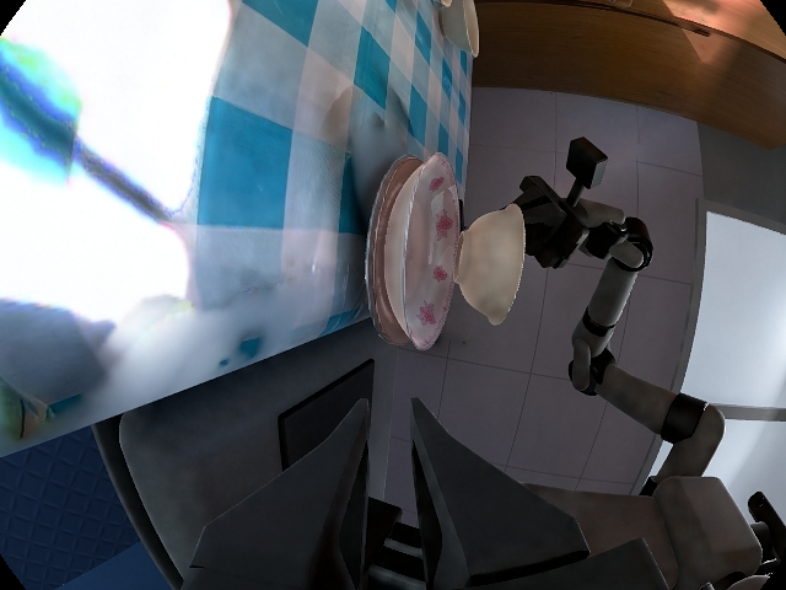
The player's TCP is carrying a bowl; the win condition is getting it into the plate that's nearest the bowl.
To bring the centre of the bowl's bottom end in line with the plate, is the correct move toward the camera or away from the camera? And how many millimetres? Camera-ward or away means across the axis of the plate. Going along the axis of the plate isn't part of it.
Unclear from this view: somewhere between 23.0 mm toward and 4.0 mm toward. I'd look again from closer, or from another side.
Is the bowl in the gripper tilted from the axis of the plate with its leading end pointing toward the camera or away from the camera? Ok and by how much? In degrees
Toward, 19°
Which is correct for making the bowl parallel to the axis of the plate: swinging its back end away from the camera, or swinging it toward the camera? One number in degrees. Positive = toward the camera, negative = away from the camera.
19
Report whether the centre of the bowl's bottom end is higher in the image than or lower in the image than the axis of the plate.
Lower
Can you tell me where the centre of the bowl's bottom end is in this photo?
[458, 256]
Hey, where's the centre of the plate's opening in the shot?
[439, 251]
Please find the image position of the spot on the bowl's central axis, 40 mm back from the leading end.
[499, 263]
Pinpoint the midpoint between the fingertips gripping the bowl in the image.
[487, 224]
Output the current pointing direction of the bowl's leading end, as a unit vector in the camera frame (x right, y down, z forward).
[-0.99, -0.15, 0.05]
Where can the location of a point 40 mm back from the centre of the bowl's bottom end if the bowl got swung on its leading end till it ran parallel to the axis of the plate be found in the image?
[501, 261]
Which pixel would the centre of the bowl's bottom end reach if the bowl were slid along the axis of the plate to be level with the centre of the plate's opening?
[441, 254]
